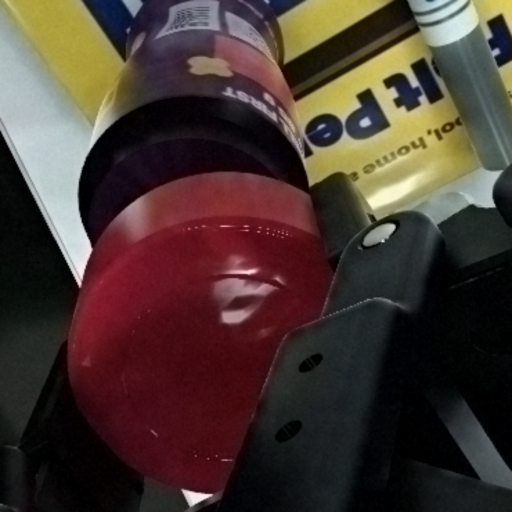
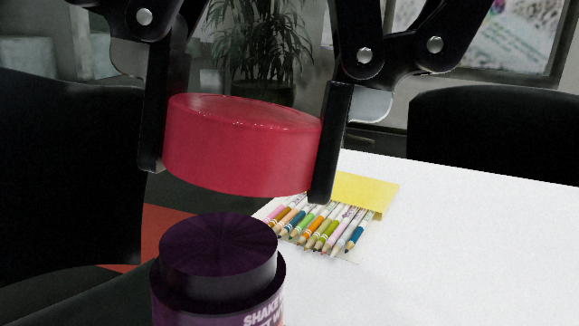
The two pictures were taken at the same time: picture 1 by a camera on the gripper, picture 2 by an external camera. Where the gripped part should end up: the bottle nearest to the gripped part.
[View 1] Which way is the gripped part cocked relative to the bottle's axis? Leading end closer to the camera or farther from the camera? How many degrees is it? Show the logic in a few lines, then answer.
Leading end at [223, 307]
20 mm back along its center line: [228, 369]
If it were straight, that would be at [222, 385]
The difference has a component of 15.1 px closer to the camera
At about 5.02 px/mm, that's 15.1 / 5.02 = 3.0 mm
Its rear end leans asin(3.0 / 20) = 9° that way, so its leading end points farther from the camera
So: 9° farther
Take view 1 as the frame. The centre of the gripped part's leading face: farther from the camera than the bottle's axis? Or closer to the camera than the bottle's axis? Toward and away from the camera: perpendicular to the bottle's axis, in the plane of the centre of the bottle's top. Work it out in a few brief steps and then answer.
View 1: leading end at [223, 307], bottle at [190, 232]
View 2: leading end at [240, 168], bottle at [219, 240]
Let g be the gap along the axis, d the offset away from view 1's camera, and s the offset to the right in view 1
s ≈ 6.8 mm
In view 1 it looks 12.4 mm out along the axis: 0.52 g + 0.85 d - 0.03 s = 12.4
In view 2 it looks 23.1 mm out along the axis: 0.84 g - 0.35 d - 0.41 s = 23.1
Solving: g = 29.5 mm, d = -3.2 mm
So: Closer
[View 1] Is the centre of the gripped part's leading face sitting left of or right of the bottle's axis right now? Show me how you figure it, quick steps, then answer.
Leading end at [223, 307], bottle at [190, 232]
Gap along the axis ≈ 29.3 mm
Pushed straight on, it lands at [225, 221]
Its miss has a component of 33.8 px right
Scale that way ≈ 4.96 px/mm
Offset = 33.8 / 4.96 = 6.8 mm
So: Right
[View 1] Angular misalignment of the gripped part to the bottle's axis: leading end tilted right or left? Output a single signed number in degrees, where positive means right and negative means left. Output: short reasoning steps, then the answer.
Leading end at [223, 307]
20 mm back along its center line: [228, 369]
If it were straight, that would be at [222, 385]
The difference has a component of 5.1 px right
At about 6.59 px/mm, that's 5.1 / 6.59 = 0.8 mm
Its rear end leans asin(0.8 / 20) = 2° that way, so its leading end points left
So: -2
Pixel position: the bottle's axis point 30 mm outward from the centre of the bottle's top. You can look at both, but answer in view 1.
[183, 322]
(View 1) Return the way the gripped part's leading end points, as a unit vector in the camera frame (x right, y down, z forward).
[0.02, -0.42, 0.91]
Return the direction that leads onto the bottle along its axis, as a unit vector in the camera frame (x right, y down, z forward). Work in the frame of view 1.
[0.07, -0.55, 0.83]
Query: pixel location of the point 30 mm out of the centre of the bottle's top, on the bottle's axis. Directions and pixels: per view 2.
[219, 162]
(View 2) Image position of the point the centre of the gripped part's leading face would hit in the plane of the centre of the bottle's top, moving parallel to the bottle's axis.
[238, 244]
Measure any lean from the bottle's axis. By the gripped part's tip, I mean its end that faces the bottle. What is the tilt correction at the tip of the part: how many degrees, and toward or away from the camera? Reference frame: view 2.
4° away from the camera
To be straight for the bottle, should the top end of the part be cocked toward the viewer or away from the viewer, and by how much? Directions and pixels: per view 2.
Toward the viewer, 4°
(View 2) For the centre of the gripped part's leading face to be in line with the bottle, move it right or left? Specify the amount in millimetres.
6.9 mm left
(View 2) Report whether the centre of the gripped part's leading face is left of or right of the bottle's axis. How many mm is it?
6.9 mm right
